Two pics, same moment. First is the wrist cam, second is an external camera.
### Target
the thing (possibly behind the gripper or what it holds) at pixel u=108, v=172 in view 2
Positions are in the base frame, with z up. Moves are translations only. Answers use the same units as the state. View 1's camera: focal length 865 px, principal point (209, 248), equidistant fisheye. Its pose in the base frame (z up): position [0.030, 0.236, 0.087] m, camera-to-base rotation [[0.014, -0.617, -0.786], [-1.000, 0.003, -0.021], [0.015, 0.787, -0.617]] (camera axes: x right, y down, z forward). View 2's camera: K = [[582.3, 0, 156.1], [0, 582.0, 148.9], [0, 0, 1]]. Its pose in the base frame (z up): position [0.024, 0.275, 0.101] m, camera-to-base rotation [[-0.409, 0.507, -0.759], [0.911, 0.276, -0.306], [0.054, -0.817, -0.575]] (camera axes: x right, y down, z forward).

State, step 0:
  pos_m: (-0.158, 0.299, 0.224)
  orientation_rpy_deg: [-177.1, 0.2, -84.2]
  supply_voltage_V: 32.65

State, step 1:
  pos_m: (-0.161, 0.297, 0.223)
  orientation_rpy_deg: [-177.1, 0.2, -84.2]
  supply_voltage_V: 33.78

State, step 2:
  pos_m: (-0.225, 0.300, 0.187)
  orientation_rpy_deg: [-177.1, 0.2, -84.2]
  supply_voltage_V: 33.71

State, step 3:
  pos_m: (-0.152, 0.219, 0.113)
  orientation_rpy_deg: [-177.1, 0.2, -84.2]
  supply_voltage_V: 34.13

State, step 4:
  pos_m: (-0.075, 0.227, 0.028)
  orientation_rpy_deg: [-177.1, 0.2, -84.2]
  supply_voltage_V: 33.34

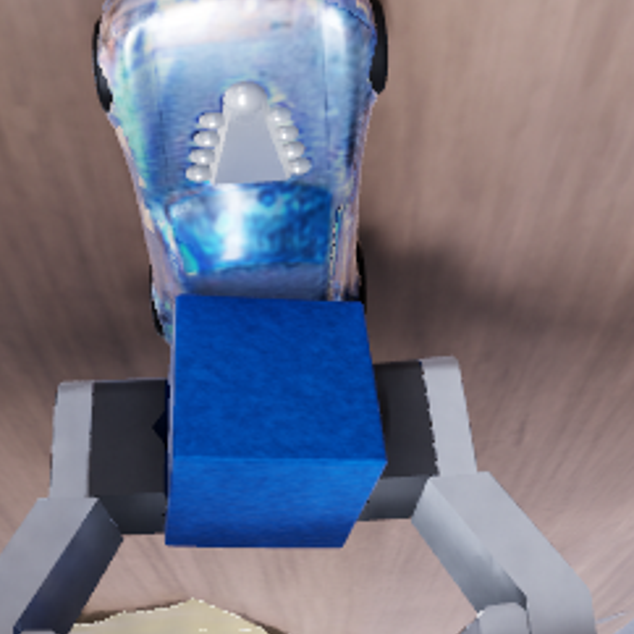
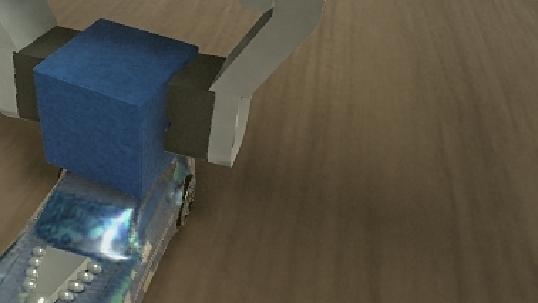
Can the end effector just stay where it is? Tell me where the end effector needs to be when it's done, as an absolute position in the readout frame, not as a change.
(-0.075, 0.227, 0.028)
